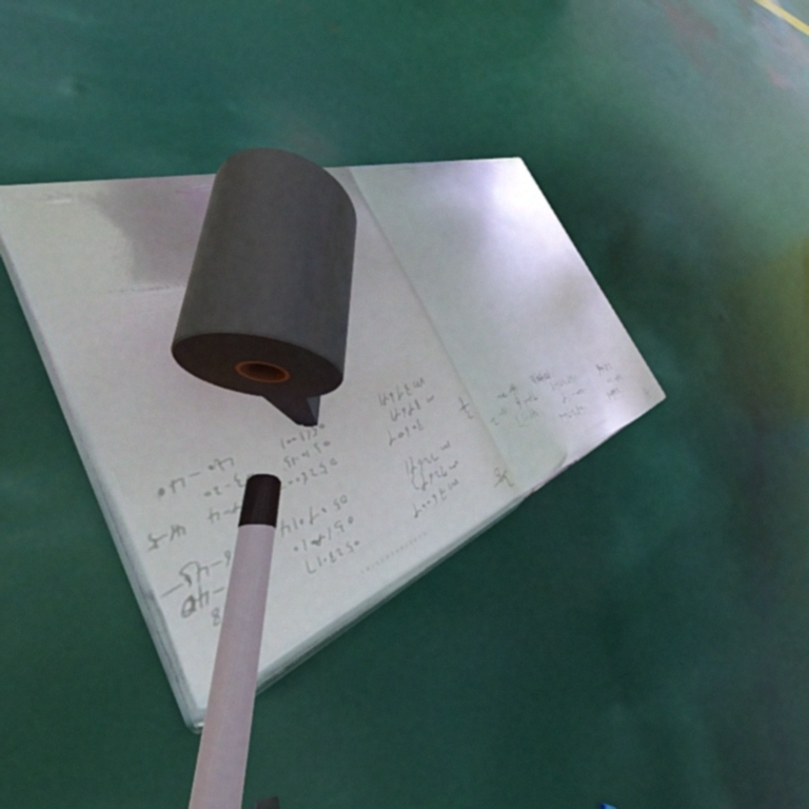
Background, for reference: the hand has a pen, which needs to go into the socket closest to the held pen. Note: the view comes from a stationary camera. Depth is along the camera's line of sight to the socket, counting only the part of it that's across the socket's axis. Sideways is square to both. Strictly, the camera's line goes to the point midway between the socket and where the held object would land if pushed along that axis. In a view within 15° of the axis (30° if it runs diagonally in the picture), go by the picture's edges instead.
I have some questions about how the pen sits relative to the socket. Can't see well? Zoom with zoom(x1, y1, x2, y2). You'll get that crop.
zoom(130, 330, 440, 640)
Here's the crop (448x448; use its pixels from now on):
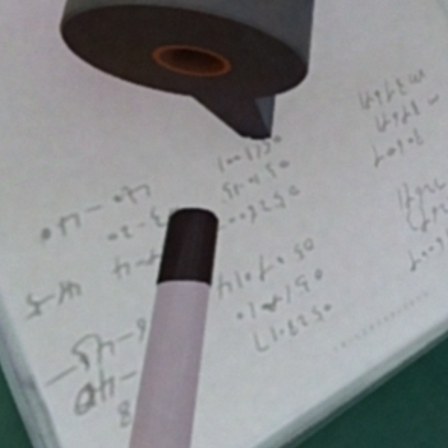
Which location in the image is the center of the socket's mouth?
(192, 61)
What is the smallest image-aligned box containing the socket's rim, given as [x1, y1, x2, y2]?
[159, 48, 224, 73]
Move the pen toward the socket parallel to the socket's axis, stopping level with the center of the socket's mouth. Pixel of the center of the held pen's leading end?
(217, 64)
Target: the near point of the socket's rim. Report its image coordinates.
(193, 49)
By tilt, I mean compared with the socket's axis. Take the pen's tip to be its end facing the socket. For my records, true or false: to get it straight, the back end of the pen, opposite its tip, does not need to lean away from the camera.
False
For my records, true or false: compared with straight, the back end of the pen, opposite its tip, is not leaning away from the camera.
True
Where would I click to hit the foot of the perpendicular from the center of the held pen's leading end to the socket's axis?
(167, 212)
